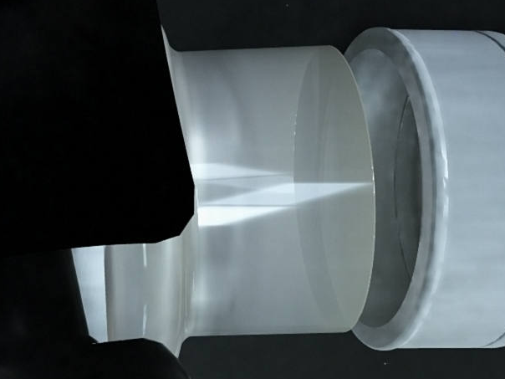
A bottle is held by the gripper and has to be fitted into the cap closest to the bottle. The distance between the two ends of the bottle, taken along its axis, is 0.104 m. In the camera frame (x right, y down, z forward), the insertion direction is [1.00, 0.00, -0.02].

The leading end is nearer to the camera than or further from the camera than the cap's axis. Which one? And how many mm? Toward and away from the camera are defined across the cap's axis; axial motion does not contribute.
Nearer, 2.9 mm
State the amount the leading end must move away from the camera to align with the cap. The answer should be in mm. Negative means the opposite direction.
2.9
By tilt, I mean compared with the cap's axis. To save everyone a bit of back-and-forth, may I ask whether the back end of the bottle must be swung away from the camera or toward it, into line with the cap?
Toward
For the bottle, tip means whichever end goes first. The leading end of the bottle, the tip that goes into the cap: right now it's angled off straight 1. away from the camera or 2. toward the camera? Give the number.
2
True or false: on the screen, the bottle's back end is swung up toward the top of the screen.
False
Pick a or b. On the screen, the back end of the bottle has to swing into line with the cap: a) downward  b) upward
b
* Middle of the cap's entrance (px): (364, 186)
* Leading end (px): (328, 187)
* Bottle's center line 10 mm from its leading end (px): (246, 190)
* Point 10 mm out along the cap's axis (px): (285, 186)
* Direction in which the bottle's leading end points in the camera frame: [1.00, -0.04, -0.05]
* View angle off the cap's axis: 70.8°
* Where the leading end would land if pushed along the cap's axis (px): (373, 187)
